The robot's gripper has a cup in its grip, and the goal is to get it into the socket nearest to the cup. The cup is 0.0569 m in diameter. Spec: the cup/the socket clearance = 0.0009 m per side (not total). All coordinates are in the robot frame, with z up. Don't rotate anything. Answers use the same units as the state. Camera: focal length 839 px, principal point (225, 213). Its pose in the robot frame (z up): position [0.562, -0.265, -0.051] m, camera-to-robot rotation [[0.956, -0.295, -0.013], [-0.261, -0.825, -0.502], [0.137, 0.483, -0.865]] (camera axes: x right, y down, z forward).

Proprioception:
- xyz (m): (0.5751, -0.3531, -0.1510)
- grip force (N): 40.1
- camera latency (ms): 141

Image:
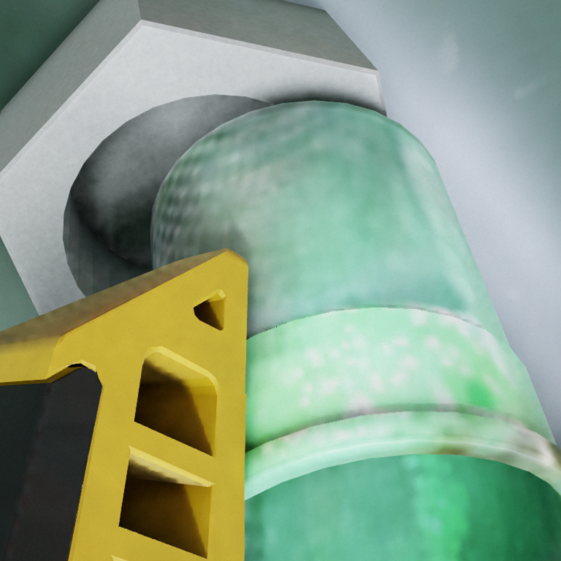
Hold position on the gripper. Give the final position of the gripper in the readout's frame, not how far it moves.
(0.5751, -0.3531, -0.1510)
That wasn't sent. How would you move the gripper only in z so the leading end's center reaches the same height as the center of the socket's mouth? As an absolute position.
(0.5751, -0.3531, -0.1574)
